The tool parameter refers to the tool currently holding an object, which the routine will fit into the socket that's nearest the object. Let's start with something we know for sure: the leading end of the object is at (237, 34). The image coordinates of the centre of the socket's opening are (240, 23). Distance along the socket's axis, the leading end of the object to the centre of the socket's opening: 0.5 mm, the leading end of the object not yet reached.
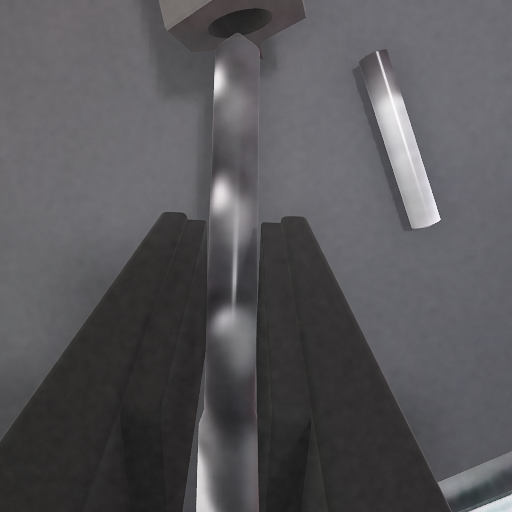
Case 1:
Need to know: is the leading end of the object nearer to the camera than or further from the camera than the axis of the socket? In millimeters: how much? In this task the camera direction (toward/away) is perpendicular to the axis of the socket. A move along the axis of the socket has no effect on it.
3.0 mm further

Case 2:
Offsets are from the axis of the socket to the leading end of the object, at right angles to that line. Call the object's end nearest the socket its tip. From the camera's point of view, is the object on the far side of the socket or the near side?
The far side

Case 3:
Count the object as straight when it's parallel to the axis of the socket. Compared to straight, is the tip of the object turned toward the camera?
No

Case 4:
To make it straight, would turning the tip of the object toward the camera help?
Yes

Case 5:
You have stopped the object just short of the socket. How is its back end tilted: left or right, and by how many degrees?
Left, 12°

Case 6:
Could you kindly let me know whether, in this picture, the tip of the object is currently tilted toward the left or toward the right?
The tip is tilted toward the right.

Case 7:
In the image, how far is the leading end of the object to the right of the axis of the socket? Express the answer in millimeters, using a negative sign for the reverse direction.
-0.8

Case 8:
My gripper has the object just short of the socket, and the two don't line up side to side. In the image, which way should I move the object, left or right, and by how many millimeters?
Right, 0.8 mm
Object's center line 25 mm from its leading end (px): (234, 169)
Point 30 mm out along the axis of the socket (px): (276, 194)
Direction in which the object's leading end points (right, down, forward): [0.02, -0.99, 0.11]
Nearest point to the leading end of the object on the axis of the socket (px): (240, 27)
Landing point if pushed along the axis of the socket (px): (237, 31)
